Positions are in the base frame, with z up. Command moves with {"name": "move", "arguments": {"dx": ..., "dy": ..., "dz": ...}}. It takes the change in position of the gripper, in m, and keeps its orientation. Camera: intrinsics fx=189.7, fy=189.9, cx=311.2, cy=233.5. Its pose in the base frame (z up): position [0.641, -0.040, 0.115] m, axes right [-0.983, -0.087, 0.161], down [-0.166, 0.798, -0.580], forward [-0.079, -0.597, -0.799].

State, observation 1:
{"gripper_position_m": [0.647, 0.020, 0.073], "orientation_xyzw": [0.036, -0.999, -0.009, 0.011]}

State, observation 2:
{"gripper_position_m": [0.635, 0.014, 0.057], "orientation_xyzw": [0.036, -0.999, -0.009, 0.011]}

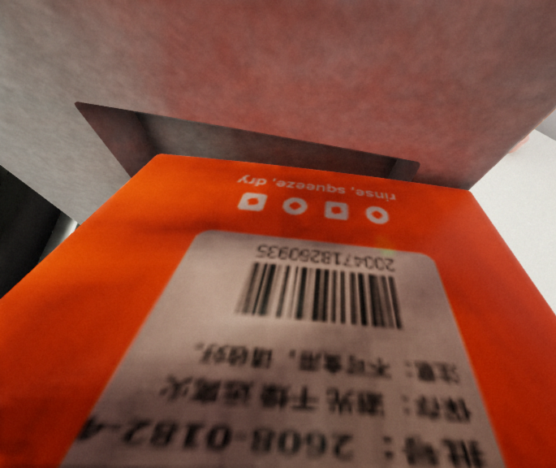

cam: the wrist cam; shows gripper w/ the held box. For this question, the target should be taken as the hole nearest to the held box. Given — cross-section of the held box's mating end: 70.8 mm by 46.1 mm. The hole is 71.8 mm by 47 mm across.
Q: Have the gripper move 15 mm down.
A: {"name": "move", "arguments": {"dx": 0.000, "dy": 0.000, "dz": -0.015}}
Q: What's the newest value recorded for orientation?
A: [0.036, -0.999, -0.009, 0.011]
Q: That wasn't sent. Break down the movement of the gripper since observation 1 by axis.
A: [-0.012, -0.006, -0.016]
